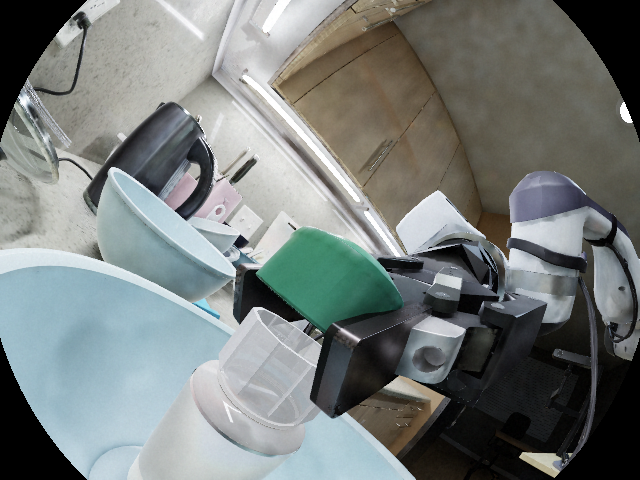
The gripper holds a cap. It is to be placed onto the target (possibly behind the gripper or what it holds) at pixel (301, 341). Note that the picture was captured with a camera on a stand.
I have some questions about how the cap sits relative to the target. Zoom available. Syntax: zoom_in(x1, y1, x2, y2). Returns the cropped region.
zoom_in(210, 250, 400, 440)
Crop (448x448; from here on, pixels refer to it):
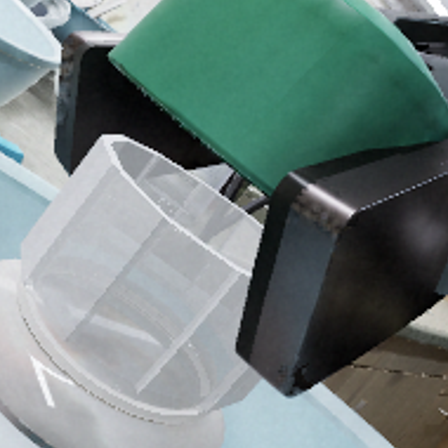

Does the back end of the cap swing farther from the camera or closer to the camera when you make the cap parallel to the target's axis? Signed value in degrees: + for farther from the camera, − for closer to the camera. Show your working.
If it were straight, the cap would be seen about 84° from end-on
It's seen about 91° from end-on
Its back end leans 91 - 84 = 7° farther from the camera, so its leading end points closer to the camera
So: -7

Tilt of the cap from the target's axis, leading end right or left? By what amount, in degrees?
4° left

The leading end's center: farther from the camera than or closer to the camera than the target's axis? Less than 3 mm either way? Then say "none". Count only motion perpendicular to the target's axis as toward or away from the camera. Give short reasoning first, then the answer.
Leading end at (226, 167), target at (216, 216)
Gap along the axis ≈ 5.9 mm
Pushed straight on, it lands at (198, 204)
Its miss has a component of 1.2 px closer to the camera
Scale that way ≈ 1.5 px/mm
Offset = 1.2 / 1.5 = 0.8 mm
So: none

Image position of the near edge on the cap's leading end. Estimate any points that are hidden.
(226, 164)

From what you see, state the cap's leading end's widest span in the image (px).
328

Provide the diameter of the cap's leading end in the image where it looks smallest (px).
10

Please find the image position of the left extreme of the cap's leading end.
(110, 62)

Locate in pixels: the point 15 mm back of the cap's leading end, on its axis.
(304, 77)

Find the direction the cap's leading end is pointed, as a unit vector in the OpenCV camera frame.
[-0.65, 0.70, -0.31]

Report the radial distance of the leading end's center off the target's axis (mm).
2.8
